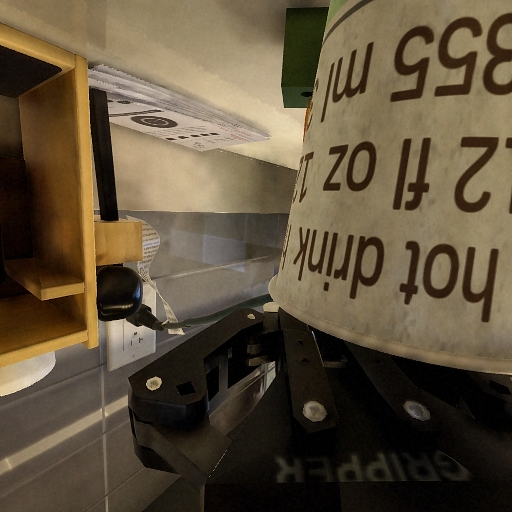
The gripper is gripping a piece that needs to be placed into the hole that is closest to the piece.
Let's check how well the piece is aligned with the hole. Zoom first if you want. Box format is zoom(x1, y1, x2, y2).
zoom(250, 40, 350, 140)
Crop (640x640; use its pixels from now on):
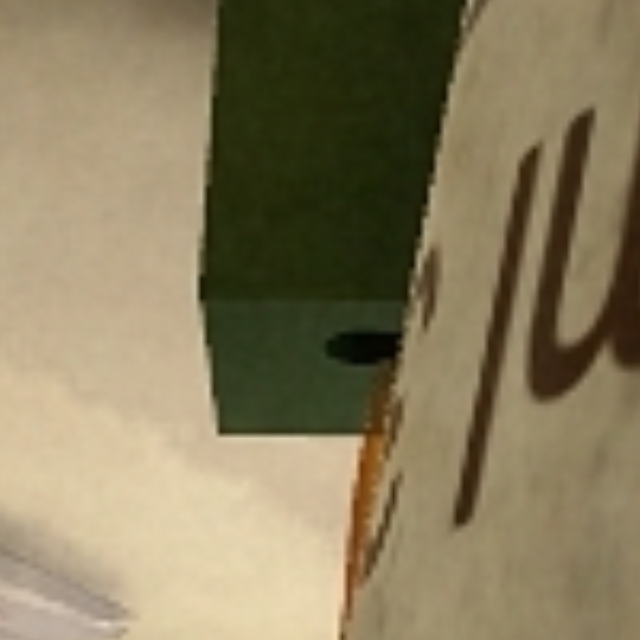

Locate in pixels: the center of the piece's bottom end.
[401, 361]

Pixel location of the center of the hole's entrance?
[368, 347]

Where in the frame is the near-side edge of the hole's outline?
[369, 329]

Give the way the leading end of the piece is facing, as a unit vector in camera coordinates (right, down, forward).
[0.04, -0.96, -0.29]

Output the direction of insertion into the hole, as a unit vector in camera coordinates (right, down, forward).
[0.06, -0.98, -0.18]

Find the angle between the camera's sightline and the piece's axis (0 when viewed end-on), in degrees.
77

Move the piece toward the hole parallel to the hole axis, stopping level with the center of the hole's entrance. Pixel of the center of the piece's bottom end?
[403, 338]

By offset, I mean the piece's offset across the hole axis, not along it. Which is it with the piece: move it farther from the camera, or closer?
Move it farther from the camera, 1.8 mm.

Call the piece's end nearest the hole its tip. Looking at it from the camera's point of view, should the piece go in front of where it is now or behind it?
behind

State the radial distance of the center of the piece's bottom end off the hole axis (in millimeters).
3.1
